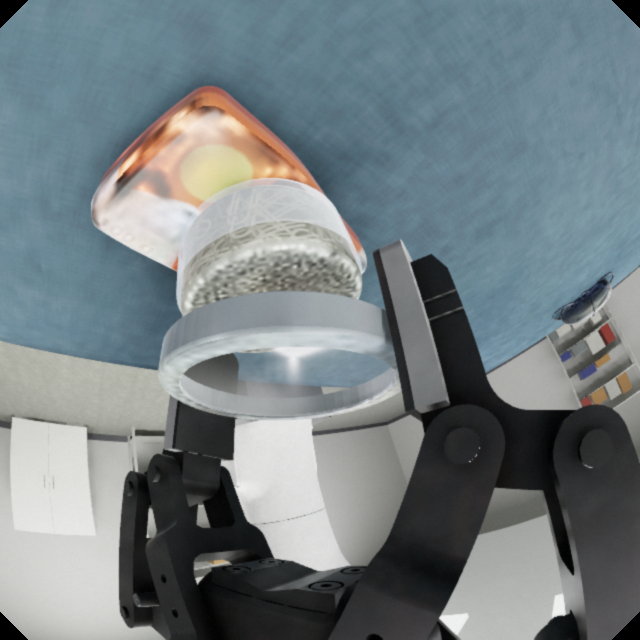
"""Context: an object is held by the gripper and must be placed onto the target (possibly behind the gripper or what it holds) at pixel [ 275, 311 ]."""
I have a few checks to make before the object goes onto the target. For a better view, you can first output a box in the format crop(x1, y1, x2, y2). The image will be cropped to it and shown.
crop(120, 110, 500, 490)
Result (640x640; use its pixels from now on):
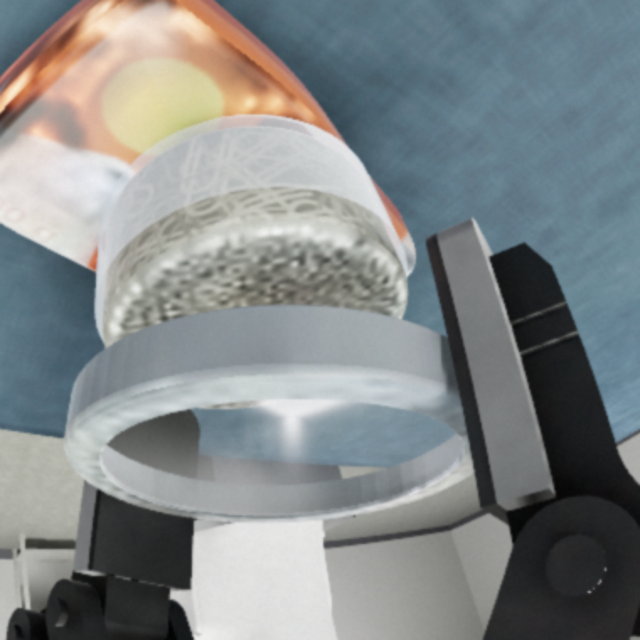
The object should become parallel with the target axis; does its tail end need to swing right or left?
right
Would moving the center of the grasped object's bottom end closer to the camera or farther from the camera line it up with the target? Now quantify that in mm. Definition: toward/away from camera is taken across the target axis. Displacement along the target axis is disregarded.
farther, 4.9 mm
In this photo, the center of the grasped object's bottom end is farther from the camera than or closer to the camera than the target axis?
closer
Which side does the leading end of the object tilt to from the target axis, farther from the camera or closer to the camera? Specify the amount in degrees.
0°
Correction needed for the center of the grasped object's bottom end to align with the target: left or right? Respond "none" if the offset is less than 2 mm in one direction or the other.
none
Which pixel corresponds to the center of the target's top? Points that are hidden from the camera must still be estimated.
[262, 339]
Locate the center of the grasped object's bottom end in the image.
[281, 428]
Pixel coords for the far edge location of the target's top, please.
[276, 406]
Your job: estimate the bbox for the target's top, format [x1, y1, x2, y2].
[104, 225, 409, 412]
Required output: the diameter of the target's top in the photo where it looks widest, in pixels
309 px
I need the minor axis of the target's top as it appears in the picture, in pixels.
180 px
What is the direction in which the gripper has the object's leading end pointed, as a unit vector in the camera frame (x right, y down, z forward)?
[-0.08, -0.85, 0.52]
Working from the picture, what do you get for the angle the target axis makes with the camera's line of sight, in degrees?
56°
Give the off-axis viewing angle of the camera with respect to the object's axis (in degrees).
67°
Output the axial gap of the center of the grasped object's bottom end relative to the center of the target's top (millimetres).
19.7 mm
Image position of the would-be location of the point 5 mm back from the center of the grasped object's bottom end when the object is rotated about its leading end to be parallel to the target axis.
[288, 458]
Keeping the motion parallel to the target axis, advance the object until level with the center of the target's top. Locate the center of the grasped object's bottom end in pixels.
[257, 324]
